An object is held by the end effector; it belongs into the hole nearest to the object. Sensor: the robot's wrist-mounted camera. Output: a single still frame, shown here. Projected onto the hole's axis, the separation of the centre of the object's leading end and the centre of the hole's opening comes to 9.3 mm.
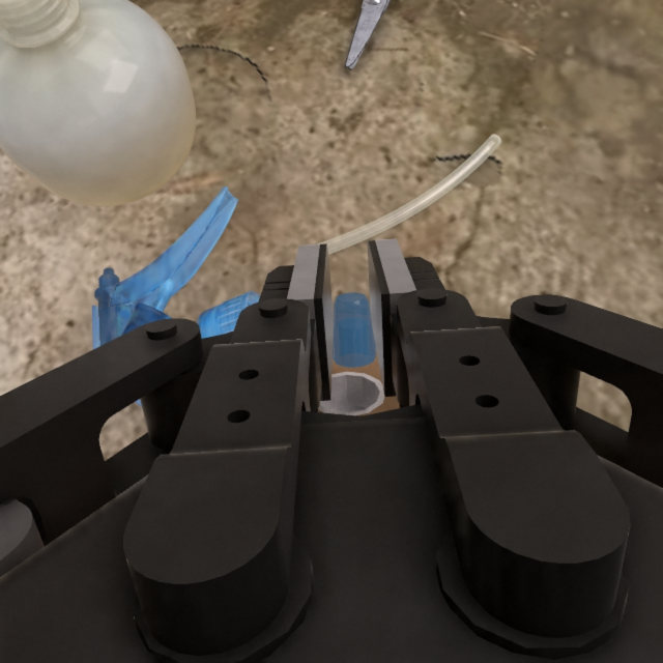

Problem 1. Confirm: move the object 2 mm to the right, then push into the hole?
No. That move goes the wrong way. Tilt the object's tail end 8° toward the viewer, pivoting on its leading end. Move the object 2 mm to the left. Then slide it straight in.
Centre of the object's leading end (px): (354, 359)
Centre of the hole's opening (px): (347, 393)
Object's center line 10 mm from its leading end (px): (352, 323)
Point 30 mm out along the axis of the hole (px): (342, 290)
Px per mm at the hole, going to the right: 3.8
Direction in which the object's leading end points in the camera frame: [0.07, 0.93, 0.36]
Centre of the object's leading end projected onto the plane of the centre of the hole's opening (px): (355, 388)
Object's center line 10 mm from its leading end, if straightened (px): (353, 325)
